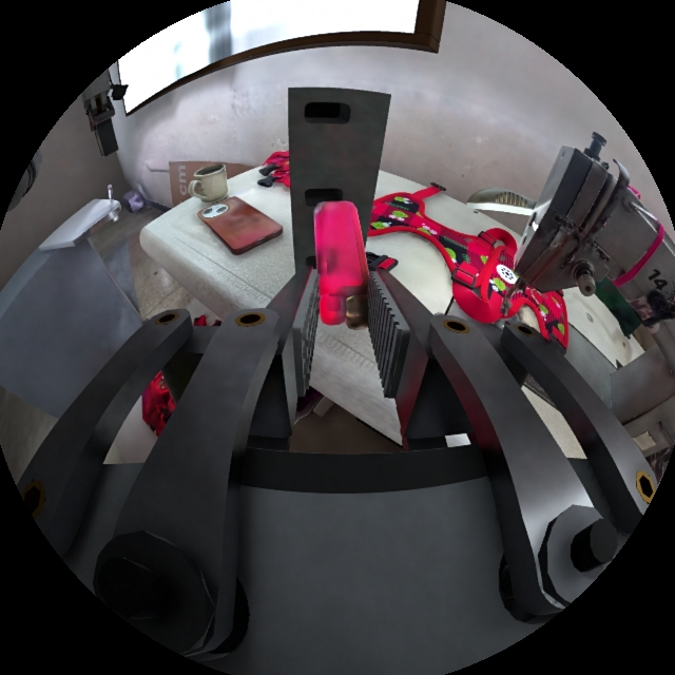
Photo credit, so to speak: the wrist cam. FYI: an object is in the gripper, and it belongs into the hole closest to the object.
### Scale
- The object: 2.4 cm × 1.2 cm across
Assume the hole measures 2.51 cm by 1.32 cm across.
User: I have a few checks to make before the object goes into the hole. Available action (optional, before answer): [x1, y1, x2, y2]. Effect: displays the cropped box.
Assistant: [220, 130, 470, 380]
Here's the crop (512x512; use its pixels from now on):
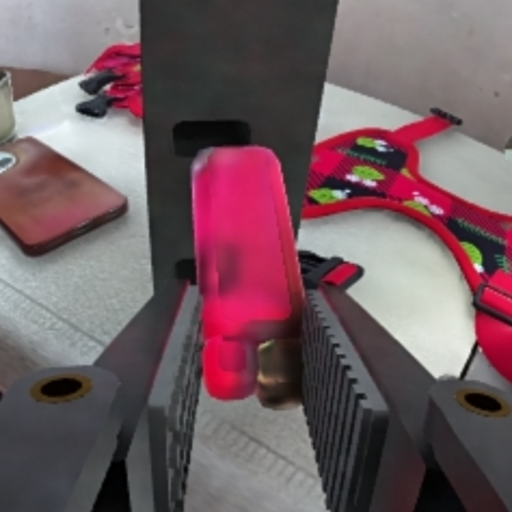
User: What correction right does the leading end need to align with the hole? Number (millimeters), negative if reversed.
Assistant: -4.8
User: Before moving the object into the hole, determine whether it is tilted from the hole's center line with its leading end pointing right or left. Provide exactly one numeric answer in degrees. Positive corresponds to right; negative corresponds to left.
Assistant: 7
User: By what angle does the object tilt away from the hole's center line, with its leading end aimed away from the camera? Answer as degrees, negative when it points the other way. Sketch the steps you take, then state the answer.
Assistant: If it were straight, the object would be seen about 28° from end-on
It's seen about 42° from end-on
Its rear end leans 42 - 28 = 14° away from the camera, so its leading end points toward the camera
=> -14
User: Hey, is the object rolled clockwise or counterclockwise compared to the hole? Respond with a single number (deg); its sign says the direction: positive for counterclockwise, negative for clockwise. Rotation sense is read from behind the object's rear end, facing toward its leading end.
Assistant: 3
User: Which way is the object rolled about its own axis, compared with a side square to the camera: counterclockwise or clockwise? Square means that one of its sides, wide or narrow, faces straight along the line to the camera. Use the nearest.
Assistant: clockwise
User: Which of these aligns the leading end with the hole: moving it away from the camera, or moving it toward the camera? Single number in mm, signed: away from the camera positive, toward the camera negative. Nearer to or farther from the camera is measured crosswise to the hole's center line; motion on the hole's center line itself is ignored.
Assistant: 2.3
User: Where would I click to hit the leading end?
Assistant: (233, 156)
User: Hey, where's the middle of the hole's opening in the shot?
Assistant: (211, 138)
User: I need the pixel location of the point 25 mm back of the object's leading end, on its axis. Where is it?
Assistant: (241, 221)
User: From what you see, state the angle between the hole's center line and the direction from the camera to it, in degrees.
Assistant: 26°
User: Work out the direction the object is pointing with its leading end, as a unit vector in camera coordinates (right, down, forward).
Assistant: [-0.09, -0.95, 0.29]
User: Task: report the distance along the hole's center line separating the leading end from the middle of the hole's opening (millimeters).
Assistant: 20.9 mm
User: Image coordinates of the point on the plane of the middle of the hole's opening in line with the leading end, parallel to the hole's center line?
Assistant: (223, 128)
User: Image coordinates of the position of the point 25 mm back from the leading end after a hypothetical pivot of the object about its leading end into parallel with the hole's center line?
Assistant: (248, 201)
